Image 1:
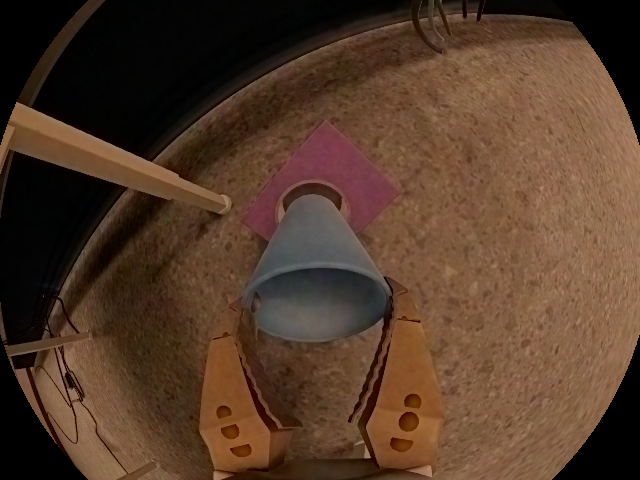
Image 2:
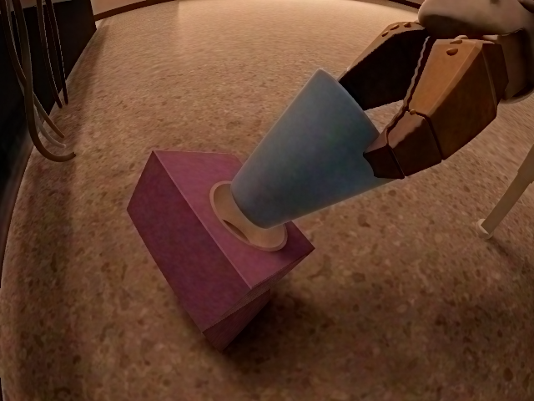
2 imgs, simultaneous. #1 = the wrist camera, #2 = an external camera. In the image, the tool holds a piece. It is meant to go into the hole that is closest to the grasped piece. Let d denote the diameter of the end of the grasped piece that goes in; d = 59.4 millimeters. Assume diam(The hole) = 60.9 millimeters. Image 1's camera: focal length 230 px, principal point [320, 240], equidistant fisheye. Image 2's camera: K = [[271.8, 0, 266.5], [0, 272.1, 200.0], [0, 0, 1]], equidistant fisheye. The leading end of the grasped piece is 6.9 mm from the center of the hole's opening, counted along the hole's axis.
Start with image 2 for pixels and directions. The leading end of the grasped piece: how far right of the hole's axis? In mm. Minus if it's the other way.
-3.9

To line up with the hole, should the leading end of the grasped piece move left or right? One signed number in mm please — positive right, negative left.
+3.9

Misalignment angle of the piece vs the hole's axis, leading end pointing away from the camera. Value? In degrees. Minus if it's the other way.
-5

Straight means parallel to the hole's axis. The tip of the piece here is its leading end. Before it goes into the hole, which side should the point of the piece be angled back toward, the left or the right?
It should be angled back toward the right.

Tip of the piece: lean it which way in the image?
Right

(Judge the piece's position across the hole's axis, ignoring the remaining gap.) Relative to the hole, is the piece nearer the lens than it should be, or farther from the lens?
Nearer

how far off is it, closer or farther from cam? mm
closer, 2.5 mm
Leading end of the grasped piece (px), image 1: [311, 214]
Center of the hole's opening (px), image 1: [313, 216]
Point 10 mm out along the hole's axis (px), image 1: [313, 221]
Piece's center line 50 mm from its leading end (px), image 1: [313, 258]
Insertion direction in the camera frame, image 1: [-0.05, -0.48, 0.88]
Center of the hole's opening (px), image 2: [250, 213]
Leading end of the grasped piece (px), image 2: [250, 204]
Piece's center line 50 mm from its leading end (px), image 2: [308, 161]
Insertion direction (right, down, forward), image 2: [-0.58, 0.68, 0.44]
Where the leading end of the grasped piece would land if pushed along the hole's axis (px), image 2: [245, 211]
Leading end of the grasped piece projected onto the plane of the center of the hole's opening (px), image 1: [311, 211]
